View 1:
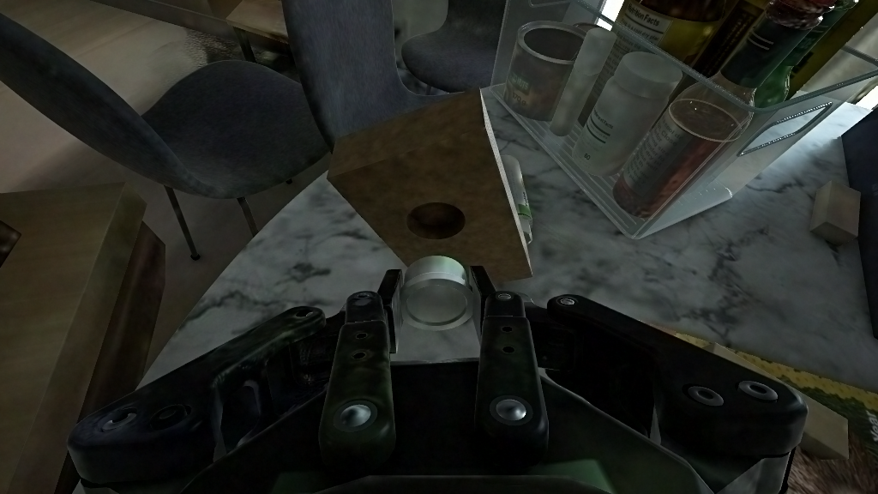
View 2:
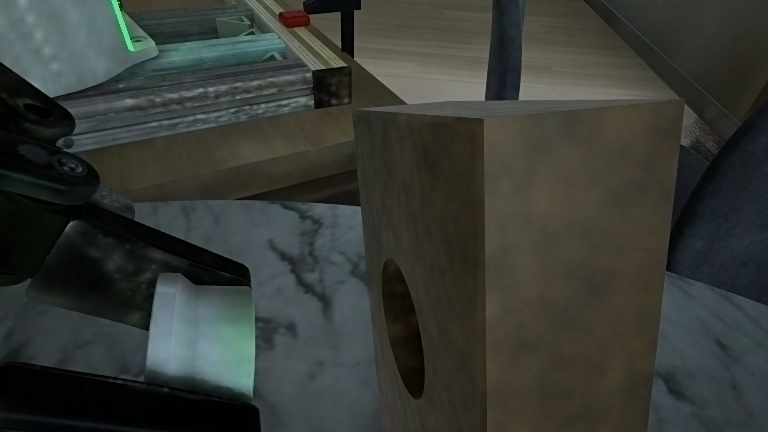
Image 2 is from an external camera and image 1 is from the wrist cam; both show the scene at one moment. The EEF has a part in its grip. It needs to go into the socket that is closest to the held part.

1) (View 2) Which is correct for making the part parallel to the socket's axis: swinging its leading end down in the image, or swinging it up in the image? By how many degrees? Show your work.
Leading end at [245, 357]
10 mm back along its center line: [192, 360]
If it were straight, that would be at [193, 368]
The difference has a component of 7.8 px up in the image
At about 5.25 px/mm, that's 7.8 / 5.25 = 1.5 mm
Its back end leans asin(1.5 / 10) = 9° that way, so its leading end points down in the image
Answer: 9° up
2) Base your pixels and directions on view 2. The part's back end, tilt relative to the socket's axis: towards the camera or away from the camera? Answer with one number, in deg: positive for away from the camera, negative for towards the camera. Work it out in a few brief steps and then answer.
If it were straight, the part would be seen about 97° from end-on
It's seen about 83° from end-on
Its back end leans 97 - 83 = 14° towards the camera, so its leading end points away from the camera
Answer: -14
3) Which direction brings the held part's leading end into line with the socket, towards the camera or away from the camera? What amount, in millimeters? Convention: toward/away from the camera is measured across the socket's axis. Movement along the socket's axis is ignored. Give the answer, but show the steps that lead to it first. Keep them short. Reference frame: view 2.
View 2: leading end at [245, 357], socket at [400, 326]
View 1: leading end at [435, 278], socket at [435, 222]
Let g be the gap along the axis, d the offset away from view 2's camera, and s the offset downward in view 2
s ≈ -0.3 mm
In view 2 it looks 32.4 mm out along the axis: 0.97 g + 0.22 d = 32.4
In view 1 it looks -0.5 mm across the axis (right is positive): -0.61 d + 0.79 s = -0.5
Solving: g = 33.3 mm, d = 0.4 mm
Answer: 0.4 mm towards
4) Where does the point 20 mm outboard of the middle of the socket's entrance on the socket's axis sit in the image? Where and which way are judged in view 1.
[436, 254]
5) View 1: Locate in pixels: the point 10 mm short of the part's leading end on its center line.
[436, 294]
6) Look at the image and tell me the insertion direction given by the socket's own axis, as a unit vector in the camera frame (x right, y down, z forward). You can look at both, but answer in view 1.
[-0.01, -0.83, 0.56]
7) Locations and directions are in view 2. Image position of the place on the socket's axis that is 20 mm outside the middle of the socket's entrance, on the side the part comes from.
[310, 345]
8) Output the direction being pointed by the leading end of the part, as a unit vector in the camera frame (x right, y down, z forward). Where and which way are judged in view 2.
[0.91, 0.07, 0.40]
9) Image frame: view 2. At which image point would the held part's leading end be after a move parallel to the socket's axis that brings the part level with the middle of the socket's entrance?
[399, 325]
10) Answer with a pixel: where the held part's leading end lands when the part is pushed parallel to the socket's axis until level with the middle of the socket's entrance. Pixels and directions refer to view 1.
[434, 222]
